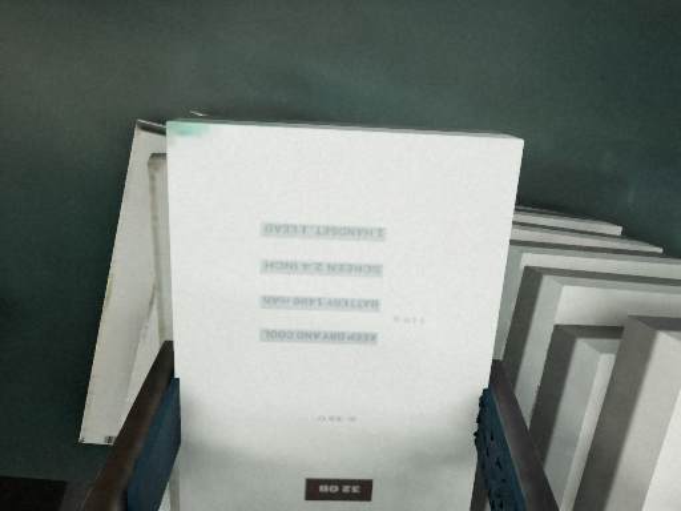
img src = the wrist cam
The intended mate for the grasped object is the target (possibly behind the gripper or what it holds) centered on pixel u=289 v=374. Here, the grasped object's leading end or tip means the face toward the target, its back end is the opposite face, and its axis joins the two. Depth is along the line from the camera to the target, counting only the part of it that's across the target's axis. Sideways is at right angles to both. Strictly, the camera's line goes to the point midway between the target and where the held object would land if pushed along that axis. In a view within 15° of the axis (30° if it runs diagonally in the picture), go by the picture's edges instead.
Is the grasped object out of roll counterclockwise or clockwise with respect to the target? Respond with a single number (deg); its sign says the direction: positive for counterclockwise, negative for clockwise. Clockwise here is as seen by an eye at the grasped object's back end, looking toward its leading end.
-1
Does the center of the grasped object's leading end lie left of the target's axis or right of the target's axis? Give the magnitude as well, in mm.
Right, 14 mm
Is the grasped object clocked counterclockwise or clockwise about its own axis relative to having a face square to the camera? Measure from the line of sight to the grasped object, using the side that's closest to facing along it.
Clockwise
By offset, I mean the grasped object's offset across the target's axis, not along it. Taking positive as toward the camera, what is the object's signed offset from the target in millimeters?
+8 mm
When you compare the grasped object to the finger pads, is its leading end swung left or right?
Left
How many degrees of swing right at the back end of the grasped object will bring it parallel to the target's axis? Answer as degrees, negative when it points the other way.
12
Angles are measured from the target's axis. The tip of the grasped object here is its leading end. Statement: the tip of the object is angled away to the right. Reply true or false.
true
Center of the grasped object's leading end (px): x=330, y=364
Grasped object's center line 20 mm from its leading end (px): x=332, y=398
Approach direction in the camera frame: [-0.25, -0.27, 0.93]
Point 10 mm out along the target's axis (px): x=294, y=388
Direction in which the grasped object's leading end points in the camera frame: [-0.04, -0.30, 0.95]
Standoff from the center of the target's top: 20 mm
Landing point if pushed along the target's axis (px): x=317, y=339
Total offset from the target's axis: 16 mm
